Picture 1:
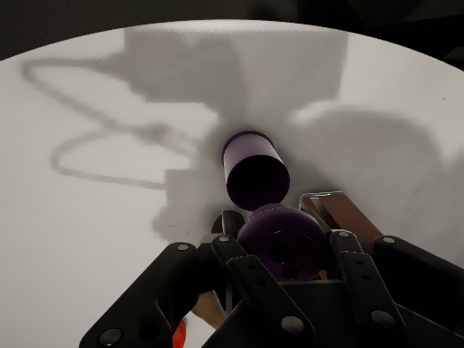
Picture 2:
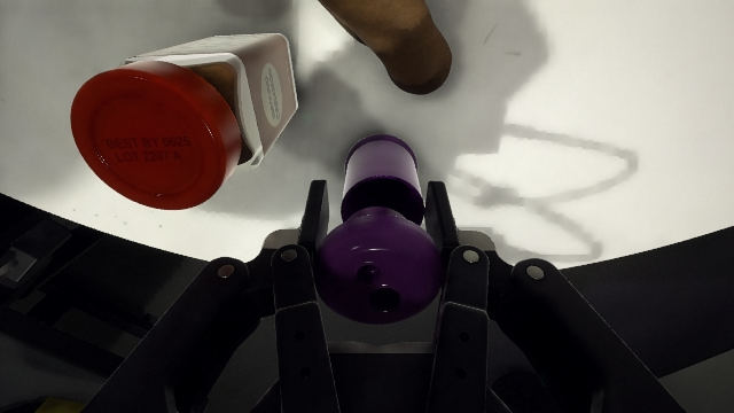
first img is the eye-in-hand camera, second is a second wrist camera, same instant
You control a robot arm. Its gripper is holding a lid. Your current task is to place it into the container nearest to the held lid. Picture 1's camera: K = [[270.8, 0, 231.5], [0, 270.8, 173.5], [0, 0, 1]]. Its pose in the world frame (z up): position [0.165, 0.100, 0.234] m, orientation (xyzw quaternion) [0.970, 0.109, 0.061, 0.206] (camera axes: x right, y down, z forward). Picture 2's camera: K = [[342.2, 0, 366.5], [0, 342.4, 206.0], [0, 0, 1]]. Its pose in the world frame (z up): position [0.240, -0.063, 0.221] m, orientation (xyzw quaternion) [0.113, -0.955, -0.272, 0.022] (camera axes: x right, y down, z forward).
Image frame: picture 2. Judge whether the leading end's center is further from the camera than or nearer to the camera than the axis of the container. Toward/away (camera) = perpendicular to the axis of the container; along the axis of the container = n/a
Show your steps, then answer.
Picture 2: leading end at (376, 236), container at (382, 212)
Picture 1: leading end at (272, 225), container at (258, 184)
Let g be the gap along the axis, d the offset away from picture 2's camera, and s the offset to the right in picture 2
s ≈ -3.0 mm
In picture 2 it looks 9.6 mm out along the axis: 0.54 g + 0.84 d + 0.01 s = 9.6
In picture 1 it looks 24.4 mm out along the axis: 0.48 g - 0.83 d - 0.28 s = 24.4
Solving: g = 32.6 mm, d = -9.5 mm
=> Nearer
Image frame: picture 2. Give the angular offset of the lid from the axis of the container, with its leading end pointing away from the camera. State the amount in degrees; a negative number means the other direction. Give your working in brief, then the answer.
If it were straight, the lid would be seen about 37° from end-on
It's seen about 37° from end-on
Its tail end leans 37 - 37 = 0°
=> 0
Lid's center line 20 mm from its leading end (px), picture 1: (280, 248)
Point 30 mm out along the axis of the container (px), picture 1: (267, 208)
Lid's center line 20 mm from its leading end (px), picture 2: (377, 269)
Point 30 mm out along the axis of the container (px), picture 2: (383, 250)
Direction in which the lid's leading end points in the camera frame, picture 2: [0.00, -0.53, 0.85]
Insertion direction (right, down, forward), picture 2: [0.02, -0.53, 0.85]
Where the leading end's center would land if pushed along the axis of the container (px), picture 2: (376, 196)
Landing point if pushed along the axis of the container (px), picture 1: (262, 197)
